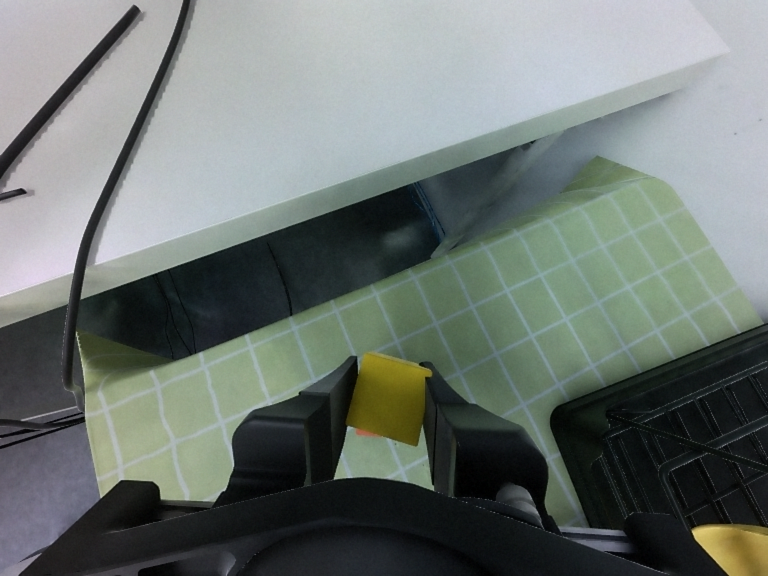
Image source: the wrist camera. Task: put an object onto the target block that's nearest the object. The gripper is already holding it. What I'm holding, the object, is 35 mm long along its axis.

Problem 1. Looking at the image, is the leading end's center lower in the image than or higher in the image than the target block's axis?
Higher

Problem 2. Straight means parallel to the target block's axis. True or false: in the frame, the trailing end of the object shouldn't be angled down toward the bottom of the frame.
False

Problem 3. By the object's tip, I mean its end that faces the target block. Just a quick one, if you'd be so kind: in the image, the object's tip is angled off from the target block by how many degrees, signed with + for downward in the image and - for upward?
+2°

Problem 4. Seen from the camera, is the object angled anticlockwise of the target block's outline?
No

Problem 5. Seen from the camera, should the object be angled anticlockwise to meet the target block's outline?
Yes

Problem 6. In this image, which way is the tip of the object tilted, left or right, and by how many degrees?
Right, 7 degrees

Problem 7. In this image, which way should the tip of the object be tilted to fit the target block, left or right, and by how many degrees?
Left, 7 degrees

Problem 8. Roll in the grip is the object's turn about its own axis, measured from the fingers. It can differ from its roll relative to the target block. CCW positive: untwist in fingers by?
+12°

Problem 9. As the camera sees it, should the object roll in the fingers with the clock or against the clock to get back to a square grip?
against the clock

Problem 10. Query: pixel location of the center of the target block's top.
[387, 406]

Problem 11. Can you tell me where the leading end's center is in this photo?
[391, 385]

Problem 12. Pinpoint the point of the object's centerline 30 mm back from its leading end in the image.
[389, 395]

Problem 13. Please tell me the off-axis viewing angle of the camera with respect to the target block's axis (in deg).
15 deg

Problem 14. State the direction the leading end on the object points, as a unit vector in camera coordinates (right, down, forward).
[0.05, 0.23, 0.97]

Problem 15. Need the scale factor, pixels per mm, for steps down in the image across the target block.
1.8

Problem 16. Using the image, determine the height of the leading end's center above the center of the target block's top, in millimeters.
3.2 mm

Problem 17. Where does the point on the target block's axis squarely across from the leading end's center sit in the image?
[387, 407]

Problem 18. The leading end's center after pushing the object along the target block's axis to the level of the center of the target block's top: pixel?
[390, 384]

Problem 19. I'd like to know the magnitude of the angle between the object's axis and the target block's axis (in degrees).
7 deg

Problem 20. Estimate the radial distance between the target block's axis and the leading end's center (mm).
12.4 mm
